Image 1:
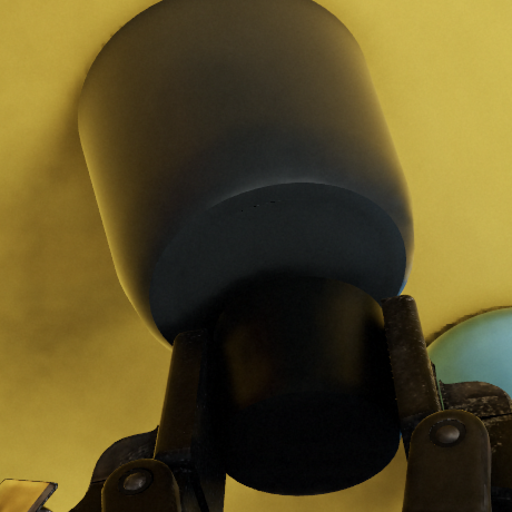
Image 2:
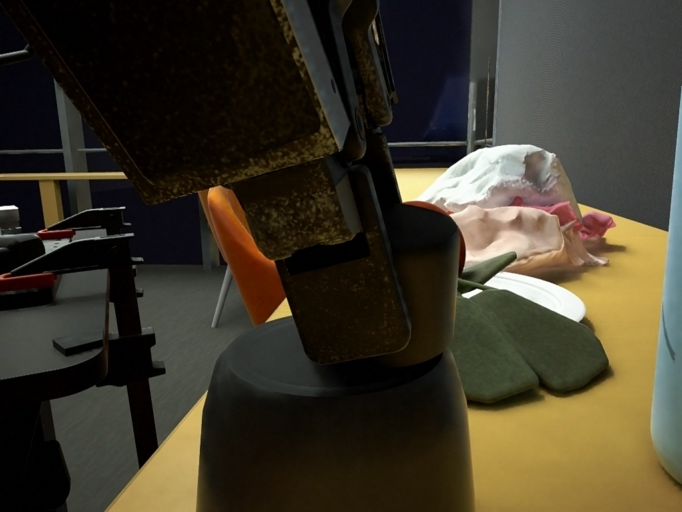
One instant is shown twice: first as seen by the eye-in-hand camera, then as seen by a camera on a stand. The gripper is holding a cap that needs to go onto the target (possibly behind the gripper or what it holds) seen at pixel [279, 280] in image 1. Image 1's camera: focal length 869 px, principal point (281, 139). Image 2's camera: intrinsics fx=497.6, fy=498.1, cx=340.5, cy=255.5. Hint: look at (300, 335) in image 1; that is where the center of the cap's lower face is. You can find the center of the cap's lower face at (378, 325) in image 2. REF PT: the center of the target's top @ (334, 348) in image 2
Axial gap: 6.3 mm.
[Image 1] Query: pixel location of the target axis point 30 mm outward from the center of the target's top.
(310, 391)

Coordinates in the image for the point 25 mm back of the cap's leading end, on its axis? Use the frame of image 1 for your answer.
(309, 438)

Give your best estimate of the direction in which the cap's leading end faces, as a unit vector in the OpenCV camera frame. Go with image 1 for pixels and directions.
[-0.05, -0.62, 0.78]

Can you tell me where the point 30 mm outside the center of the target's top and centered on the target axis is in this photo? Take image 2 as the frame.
(331, 232)

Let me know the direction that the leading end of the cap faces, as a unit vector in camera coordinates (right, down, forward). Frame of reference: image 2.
[0.00, 0.93, 0.36]

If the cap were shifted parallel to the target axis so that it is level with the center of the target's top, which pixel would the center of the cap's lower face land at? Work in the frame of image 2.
(378, 349)

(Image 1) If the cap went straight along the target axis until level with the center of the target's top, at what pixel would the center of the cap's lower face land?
(294, 314)

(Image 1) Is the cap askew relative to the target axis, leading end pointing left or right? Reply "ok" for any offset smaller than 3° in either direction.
Right

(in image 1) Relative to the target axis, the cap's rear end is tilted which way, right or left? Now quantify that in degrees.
Left, 9°

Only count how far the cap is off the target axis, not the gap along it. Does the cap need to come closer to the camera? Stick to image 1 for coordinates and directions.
Yes.

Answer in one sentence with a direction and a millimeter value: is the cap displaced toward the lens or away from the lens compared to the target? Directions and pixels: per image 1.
It is displaced 11.2 mm away from the lens.

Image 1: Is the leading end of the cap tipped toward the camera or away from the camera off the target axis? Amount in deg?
Toward, 3°

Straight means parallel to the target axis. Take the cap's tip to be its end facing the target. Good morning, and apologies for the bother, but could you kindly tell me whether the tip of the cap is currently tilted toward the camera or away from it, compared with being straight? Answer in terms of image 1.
Toward

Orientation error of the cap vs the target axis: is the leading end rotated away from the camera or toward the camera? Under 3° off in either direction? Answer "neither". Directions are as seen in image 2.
Away

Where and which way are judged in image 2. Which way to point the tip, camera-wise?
Toward the camera.
